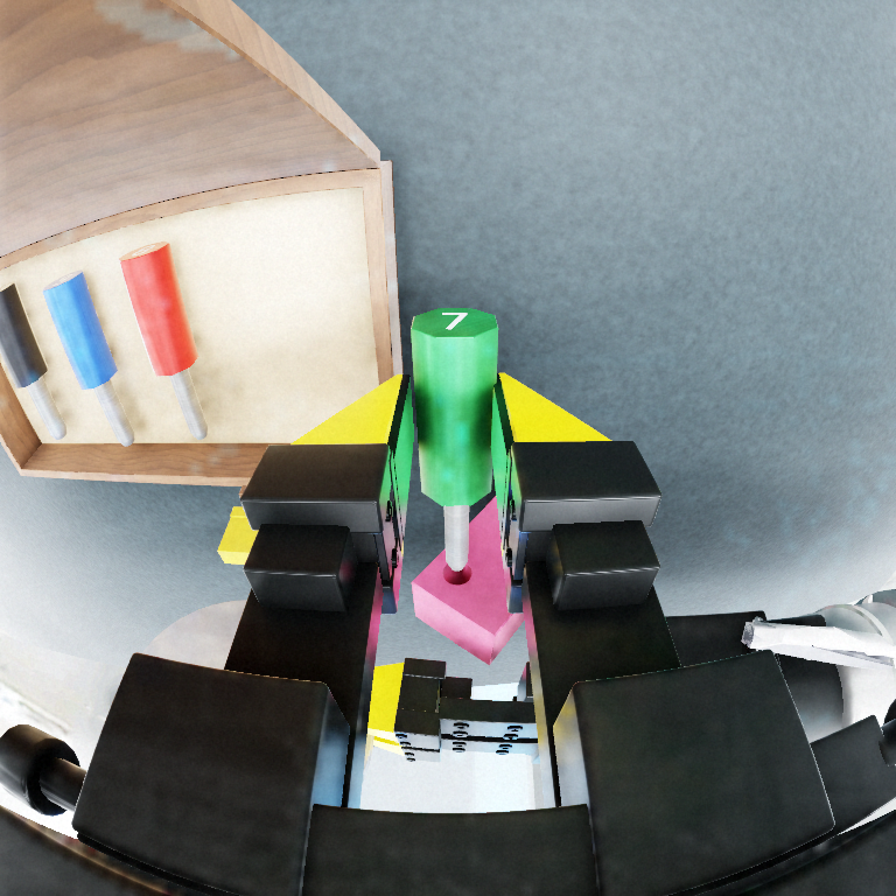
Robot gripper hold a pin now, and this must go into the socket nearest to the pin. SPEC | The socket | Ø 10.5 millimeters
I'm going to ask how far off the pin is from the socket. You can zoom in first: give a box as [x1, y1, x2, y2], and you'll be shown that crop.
[340, 460, 540, 660]
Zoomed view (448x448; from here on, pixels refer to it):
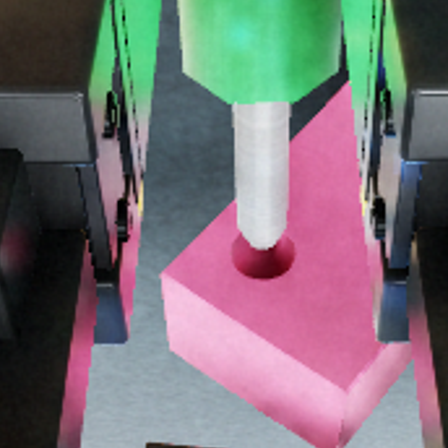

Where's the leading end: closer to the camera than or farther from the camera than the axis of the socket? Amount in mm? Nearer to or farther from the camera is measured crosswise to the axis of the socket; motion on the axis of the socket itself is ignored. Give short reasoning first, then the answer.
Leading end at (262,238), socket at (262,252)
Gap along the axis ≈ 16.9 mm
Pushed straight in, it lands at (261,299)
Its miss has a component of 47.0 px closer to the camera
Scale that way ≈ 5.27 px/mm
Offset = 47.0 / 5.27 = 8.9 mm
=> closer, 8.9 mm

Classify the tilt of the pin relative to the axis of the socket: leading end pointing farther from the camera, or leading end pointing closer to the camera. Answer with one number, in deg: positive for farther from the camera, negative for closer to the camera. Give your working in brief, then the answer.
If it were straight, the pin would be seen about 35° from end-on
It's seen about 39° from end-on
Its tail end leans 39 - 35 = 4° farther from the camera, so its leading end points closer to the camera
=> -4

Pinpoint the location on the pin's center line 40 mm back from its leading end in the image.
(260,19)

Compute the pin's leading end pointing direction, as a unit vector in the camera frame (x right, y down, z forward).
[0.02, 0.81, 0.59]

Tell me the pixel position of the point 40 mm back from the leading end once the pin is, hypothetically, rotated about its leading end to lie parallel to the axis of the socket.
(266,36)
